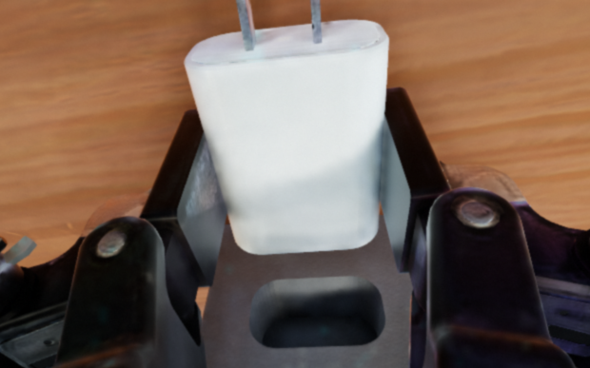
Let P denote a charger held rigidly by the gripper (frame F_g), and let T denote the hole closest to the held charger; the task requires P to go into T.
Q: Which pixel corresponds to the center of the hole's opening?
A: (315, 309)
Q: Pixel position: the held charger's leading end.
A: (305, 223)
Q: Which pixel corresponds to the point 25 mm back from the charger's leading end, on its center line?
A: (296, 142)
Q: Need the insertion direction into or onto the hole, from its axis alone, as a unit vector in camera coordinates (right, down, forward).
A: [0.10, 0.73, 0.68]
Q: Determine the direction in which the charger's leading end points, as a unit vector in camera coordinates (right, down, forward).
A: [0.11, 0.75, 0.65]
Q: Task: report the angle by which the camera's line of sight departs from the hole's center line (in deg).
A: 34
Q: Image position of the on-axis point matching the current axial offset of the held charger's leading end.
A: (310, 253)
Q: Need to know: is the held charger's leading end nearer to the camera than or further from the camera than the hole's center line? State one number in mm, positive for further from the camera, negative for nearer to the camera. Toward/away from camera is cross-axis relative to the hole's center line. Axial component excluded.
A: 11
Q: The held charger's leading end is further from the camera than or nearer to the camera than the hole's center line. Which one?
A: further
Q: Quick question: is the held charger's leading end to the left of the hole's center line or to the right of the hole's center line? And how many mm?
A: 1 mm left
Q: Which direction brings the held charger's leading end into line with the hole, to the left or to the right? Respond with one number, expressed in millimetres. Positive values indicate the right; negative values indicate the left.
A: 1
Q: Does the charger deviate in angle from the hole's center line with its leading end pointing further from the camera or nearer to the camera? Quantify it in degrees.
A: 2° nearer
